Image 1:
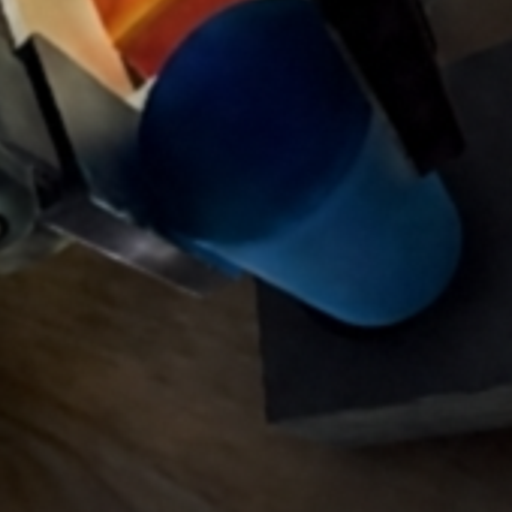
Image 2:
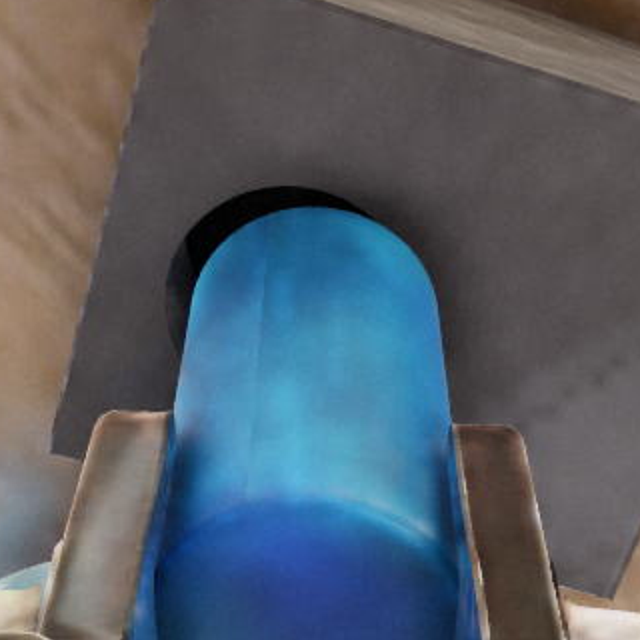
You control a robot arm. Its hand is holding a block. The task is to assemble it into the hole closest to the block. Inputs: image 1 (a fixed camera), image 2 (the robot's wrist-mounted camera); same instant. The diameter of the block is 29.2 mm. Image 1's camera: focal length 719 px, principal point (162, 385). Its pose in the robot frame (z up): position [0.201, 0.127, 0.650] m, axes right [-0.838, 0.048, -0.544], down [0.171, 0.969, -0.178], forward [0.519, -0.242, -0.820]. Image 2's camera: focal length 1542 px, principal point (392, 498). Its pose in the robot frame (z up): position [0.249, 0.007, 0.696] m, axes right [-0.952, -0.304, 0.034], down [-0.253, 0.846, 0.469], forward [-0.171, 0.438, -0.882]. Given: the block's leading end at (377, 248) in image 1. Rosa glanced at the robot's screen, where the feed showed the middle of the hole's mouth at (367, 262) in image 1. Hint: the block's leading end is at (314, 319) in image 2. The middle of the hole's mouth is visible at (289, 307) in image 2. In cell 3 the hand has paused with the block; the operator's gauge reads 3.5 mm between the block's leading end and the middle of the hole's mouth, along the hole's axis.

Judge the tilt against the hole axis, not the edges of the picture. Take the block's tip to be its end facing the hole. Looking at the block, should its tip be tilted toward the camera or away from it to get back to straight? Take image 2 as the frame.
away

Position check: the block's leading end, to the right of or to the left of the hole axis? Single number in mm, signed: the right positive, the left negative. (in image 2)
3.1
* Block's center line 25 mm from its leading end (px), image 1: (336, 208)
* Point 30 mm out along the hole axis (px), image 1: (308, 201)
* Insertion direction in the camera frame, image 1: [0.54, 0.18, 0.82]
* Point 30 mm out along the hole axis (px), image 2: (281, 411)
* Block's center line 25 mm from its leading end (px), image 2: (312, 429)
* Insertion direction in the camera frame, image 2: [-0.03, -0.47, 0.88]
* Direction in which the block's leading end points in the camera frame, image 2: [-0.03, -0.56, 0.83]
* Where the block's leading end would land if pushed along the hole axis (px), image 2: (315, 308)
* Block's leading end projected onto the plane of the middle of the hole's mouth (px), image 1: (383, 254)

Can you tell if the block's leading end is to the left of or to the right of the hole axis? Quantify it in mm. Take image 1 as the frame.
3.0 mm right

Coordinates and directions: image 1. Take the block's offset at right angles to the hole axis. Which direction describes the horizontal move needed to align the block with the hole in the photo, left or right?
Left

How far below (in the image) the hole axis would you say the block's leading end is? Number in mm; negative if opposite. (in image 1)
-0.9

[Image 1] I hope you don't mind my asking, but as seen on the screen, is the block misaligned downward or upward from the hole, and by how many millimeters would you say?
Upward, 0.9 mm
